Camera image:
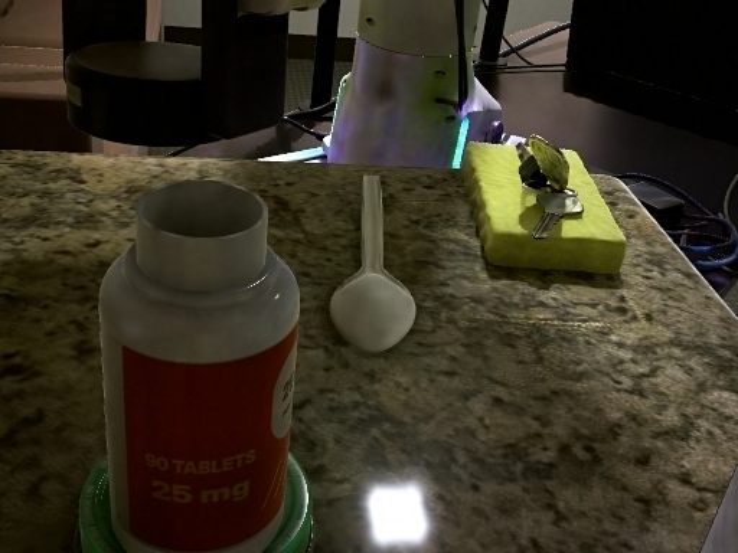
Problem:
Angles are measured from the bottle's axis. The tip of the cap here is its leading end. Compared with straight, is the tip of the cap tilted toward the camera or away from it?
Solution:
The tip is tilted 5° toward the camera.
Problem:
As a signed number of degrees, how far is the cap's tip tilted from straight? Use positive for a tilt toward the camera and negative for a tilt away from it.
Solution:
+5°
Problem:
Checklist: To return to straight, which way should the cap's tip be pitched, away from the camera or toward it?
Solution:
The tip should be pitched 5° away from the camera.
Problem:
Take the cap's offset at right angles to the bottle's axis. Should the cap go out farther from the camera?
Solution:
No
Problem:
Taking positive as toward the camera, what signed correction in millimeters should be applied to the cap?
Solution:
+7.1 mm
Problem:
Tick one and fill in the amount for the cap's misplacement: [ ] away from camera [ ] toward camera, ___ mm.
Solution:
Away from camera, 7.1 mm
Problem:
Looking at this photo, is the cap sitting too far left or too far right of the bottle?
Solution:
It's sitting too far left.
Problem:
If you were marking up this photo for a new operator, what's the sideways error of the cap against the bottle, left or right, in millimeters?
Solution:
Left, 10.5 mm
